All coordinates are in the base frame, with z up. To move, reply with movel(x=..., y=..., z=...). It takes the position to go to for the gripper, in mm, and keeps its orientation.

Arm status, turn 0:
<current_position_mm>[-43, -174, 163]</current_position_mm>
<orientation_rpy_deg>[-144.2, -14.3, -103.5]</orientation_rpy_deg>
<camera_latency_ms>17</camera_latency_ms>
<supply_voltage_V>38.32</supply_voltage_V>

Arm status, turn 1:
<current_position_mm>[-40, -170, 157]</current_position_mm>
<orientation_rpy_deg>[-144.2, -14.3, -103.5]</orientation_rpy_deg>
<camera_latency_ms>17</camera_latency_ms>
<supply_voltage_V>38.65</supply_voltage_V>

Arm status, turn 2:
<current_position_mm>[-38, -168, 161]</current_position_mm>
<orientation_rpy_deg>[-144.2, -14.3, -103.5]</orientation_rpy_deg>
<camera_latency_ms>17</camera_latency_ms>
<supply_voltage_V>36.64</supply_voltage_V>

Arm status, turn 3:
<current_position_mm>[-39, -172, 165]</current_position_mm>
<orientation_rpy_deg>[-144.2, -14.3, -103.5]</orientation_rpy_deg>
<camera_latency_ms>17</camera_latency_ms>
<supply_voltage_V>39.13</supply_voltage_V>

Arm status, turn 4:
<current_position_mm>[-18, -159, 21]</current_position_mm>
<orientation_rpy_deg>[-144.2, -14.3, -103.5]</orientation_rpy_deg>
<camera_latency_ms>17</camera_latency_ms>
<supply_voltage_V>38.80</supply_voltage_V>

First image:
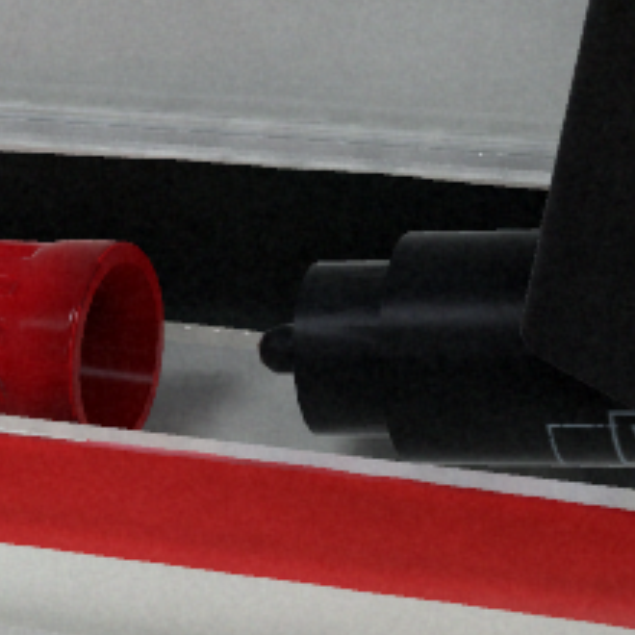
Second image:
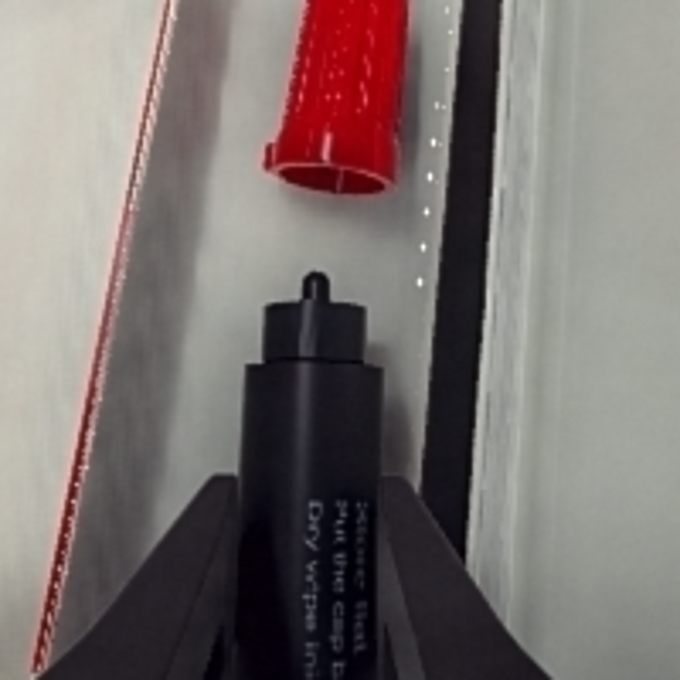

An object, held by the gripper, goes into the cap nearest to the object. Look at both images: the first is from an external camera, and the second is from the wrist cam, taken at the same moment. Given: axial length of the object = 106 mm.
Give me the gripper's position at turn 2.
[-38, -168, 161]
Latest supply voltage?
38.80 V
